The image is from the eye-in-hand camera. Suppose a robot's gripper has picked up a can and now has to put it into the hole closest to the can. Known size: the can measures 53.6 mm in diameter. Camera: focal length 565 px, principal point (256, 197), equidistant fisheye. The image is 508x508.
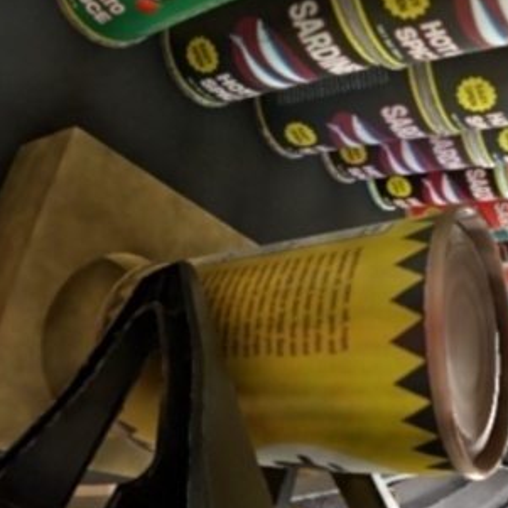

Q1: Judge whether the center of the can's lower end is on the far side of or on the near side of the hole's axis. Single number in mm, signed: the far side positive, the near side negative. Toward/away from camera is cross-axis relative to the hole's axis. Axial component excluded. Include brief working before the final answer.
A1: Leading end at (168, 358), hole at (122, 346)
Gap along the axis ≈ 15.8 mm
Pushed straight in, it lands at (134, 351)
Its miss has a component of 12.3 px to the far side
Scale that way ≈ 2.69 px/mm
Offset = 12.3 / 2.69 = 4.6 mm
Answer: 4.6
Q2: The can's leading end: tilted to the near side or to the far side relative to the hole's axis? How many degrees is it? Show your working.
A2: If it were straight, the can would be seen about 41° from end-on
It's seen about 43° from end-on
Its back end leans 43 - 41 = 2° to the far side, so its leading end points to the near side
Answer: near side, 2°
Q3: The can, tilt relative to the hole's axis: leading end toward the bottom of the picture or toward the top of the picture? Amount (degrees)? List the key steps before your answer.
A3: Leading end at (168, 358)
50 mm back along its center line: (323, 353)
If it were straight, that would be at (318, 382)
The difference has a component of 30.3 px toward the top of the picture
At about 4.48 px/mm, that's 30.3 / 4.48 = 6.8 mm
Its back end leans asin(6.8 / 50) = 8° that way, so its leading end points toward the bottom of the picture
Answer: down, 8°
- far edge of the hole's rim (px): (189, 359)
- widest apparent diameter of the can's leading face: 191 px
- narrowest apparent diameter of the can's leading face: 142 px
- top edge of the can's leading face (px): (176, 265)
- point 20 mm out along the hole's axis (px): (166, 354)
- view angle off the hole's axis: 37°
